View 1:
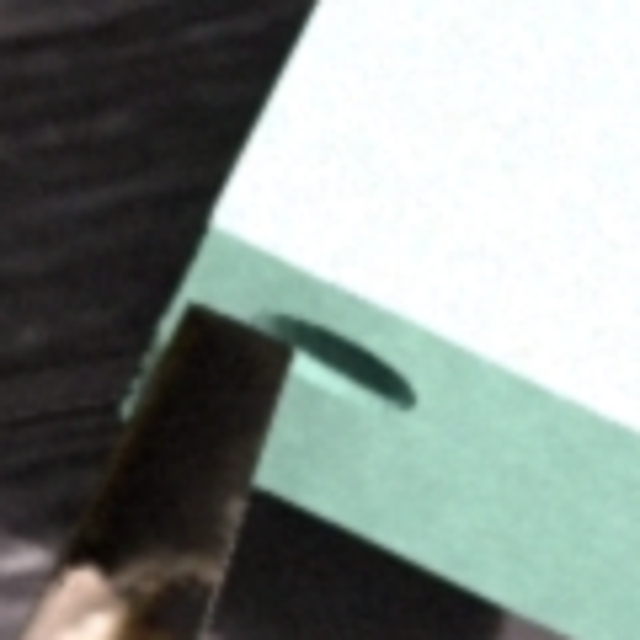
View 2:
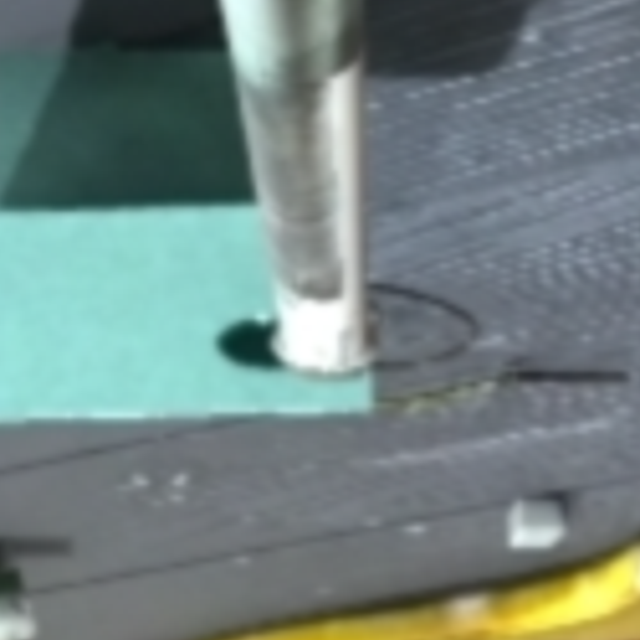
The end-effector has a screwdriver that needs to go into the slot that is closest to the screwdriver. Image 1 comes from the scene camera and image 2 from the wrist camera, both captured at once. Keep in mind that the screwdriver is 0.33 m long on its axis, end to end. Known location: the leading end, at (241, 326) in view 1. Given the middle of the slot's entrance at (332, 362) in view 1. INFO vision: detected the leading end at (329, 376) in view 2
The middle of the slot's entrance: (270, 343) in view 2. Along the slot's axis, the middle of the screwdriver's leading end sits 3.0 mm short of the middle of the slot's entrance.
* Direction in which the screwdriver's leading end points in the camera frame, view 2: [0.06, 0.31, 0.95]
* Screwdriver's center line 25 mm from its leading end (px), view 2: (326, 342)
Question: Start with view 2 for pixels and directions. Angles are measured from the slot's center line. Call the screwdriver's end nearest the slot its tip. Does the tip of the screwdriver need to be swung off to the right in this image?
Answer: No.
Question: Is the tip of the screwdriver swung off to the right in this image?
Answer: Yes.
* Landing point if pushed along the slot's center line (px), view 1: (261, 286)
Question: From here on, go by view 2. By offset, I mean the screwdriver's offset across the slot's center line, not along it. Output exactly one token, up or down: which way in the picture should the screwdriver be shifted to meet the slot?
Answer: up
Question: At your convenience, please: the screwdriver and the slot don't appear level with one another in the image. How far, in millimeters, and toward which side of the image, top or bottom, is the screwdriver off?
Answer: Toward the bottom, 2.9 mm
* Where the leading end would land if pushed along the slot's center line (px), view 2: (328, 376)
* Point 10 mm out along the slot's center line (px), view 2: (274, 341)
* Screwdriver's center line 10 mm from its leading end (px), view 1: (179, 478)
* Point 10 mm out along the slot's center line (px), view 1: (267, 498)
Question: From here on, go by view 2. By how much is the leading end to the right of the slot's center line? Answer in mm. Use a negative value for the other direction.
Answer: 5.2
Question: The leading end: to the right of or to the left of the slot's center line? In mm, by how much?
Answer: 5.2 mm right
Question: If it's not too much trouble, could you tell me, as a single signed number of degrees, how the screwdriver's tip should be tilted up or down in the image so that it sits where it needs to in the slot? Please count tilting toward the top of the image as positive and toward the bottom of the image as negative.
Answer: +6°
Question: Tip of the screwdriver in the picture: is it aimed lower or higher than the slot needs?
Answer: lower
